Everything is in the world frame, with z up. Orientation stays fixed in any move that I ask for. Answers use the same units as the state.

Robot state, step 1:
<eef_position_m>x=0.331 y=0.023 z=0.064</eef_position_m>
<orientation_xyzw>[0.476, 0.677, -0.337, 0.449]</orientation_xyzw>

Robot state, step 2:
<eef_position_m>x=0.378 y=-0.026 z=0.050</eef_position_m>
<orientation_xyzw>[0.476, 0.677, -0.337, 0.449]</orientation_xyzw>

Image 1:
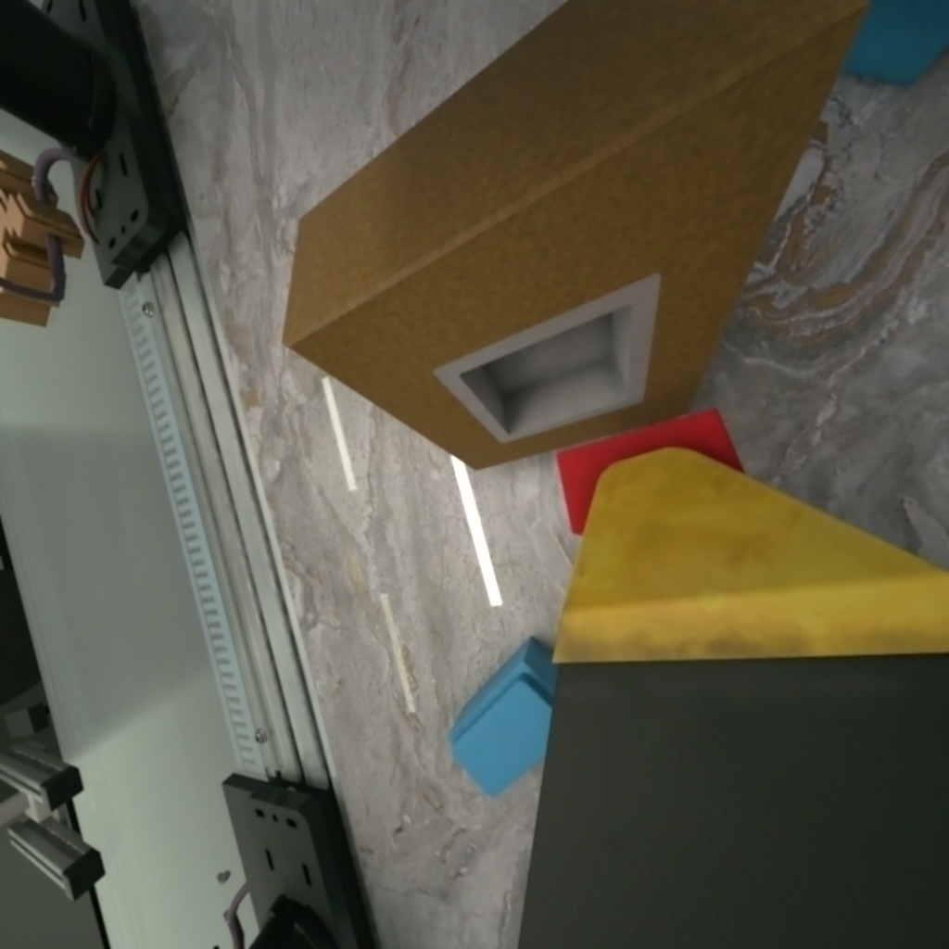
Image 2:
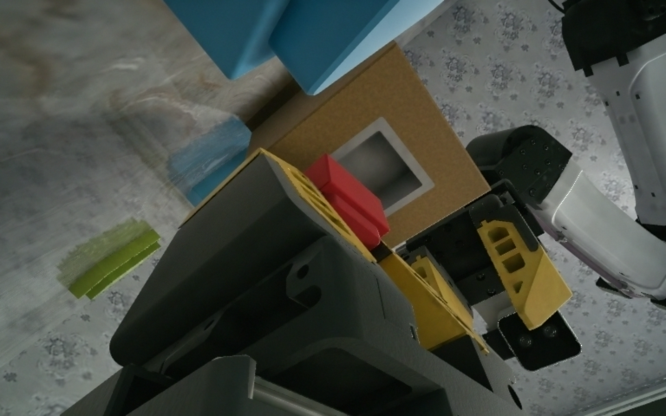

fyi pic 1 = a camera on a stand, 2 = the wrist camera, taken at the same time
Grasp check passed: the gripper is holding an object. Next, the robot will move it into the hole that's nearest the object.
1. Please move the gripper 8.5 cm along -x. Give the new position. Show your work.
Now at x=0.378 y=-0.026 z=0.050
Move by x=-0.085 y=0.000 z=0.000
x: 0.378 - 0.085 = 0.293
y: -0.026 + 0.000 = -0.026
z: 0.050 + 0.000 = 0.050
Answer: x=0.293 y=-0.026 z=0.050
